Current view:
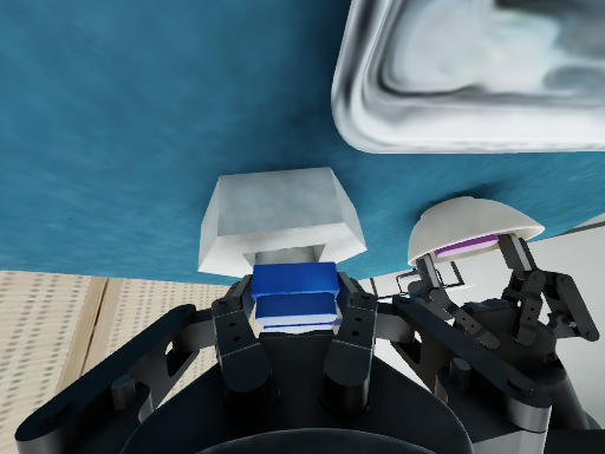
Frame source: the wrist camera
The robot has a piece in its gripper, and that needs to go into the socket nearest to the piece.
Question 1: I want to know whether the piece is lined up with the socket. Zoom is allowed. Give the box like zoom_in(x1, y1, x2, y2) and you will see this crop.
zoom_in(210, 200, 390, 380)
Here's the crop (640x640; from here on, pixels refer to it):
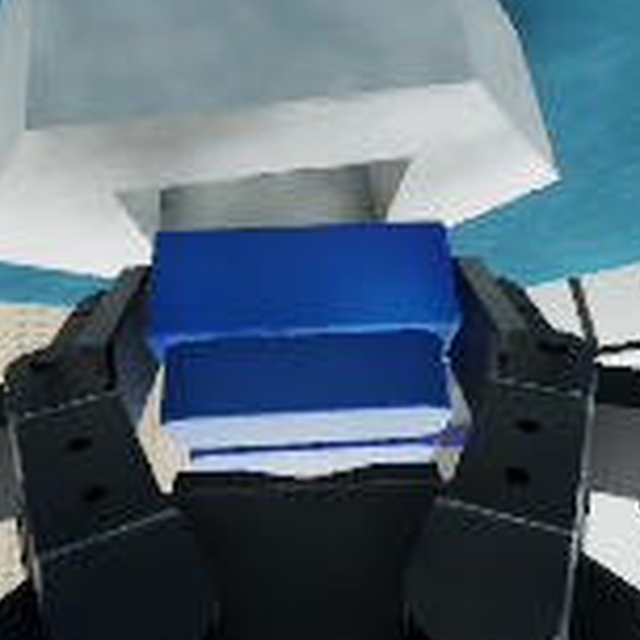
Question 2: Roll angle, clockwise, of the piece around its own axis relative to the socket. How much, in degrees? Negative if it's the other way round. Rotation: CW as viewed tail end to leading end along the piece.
-1.3
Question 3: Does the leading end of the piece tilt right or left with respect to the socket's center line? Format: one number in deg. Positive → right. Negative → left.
+5.6
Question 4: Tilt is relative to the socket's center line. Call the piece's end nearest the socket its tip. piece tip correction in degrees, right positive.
-5.6
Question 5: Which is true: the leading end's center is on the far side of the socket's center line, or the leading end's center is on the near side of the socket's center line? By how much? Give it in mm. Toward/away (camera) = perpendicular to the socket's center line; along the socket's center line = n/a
Unclear from this view: somewhere between 3.0 mm to the near side and 13.0 mm to the far side. A closer look or another angle would help.
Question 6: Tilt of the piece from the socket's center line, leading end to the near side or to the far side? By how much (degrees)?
11.9° to the far side
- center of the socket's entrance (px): [270, 216]
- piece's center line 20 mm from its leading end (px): [306, 366]
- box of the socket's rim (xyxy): [110, 155, 414, 261]
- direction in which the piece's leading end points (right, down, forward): [-0.05, -0.80, 0.60]
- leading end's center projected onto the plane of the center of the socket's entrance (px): [295, 213]
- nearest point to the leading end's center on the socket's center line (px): [277, 284]
